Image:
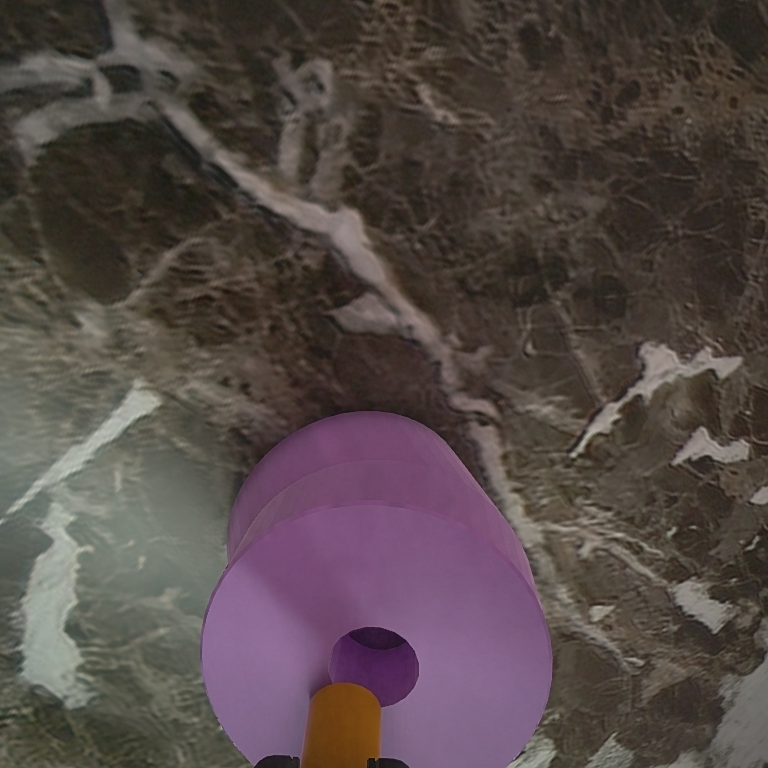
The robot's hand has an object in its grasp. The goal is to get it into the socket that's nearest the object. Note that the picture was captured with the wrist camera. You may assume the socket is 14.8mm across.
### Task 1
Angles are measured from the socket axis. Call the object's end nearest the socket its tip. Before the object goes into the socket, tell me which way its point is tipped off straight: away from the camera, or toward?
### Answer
Toward
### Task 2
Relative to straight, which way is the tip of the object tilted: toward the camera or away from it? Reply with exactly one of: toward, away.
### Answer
toward
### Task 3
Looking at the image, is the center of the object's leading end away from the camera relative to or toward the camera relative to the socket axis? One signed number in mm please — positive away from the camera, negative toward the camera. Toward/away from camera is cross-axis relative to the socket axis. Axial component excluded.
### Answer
7.5
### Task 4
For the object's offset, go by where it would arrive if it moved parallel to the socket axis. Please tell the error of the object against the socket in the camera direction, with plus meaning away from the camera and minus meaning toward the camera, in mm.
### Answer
+7.5 mm
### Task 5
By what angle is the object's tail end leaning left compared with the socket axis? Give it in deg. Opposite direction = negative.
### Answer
-3.5
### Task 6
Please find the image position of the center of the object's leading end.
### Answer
[345, 706]
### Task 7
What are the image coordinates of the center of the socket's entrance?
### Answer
[373, 667]
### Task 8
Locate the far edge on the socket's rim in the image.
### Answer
[367, 707]
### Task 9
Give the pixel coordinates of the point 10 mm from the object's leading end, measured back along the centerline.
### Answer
[341, 756]
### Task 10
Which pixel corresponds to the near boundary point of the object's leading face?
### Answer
[349, 677]
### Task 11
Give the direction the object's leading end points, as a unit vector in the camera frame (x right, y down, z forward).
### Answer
[0.01, -0.32, 0.95]
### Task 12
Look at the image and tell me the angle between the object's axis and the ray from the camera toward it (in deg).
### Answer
42.9 deg
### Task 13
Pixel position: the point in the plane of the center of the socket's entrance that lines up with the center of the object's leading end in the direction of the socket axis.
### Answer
[345, 704]
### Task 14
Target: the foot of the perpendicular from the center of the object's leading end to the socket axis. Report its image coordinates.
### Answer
[373, 670]
